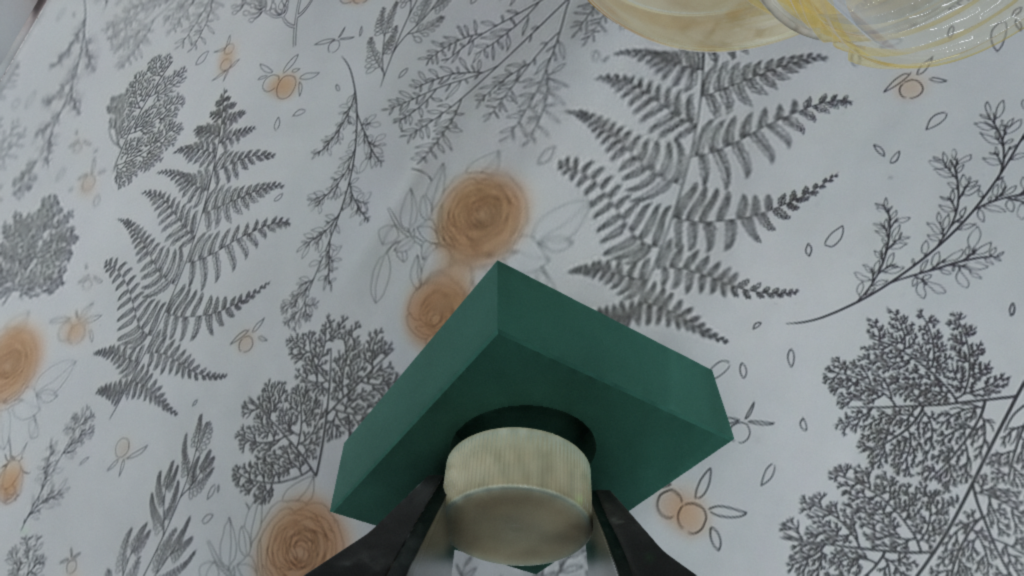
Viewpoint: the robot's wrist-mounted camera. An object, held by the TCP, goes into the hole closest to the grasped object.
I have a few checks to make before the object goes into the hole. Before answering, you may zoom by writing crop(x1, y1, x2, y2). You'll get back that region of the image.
crop(410, 266, 720, 576)
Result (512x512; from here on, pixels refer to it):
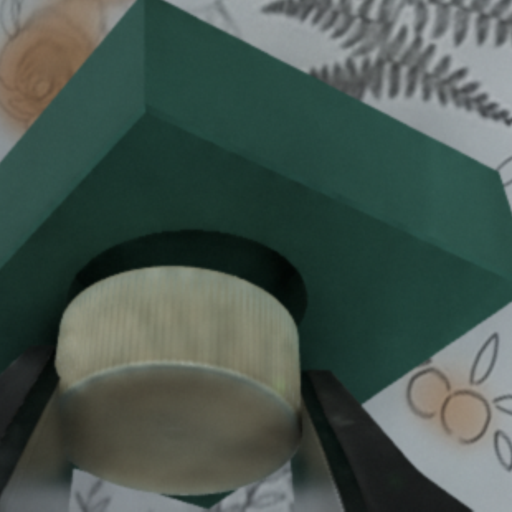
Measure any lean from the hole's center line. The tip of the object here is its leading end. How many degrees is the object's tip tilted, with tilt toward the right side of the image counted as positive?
4°
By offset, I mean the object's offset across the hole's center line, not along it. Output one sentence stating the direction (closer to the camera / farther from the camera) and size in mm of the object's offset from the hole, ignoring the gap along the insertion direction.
The object is 1.8 mm farther from the camera.
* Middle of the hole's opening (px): (187, 306)
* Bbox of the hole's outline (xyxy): [66, 230, 306, 372]
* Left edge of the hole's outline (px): (66, 310)
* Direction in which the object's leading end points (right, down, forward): [0.05, -0.65, 0.76]
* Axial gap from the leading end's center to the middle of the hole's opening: 3.6 mm
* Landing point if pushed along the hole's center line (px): (177, 315)
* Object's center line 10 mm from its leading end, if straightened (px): (180, 410)
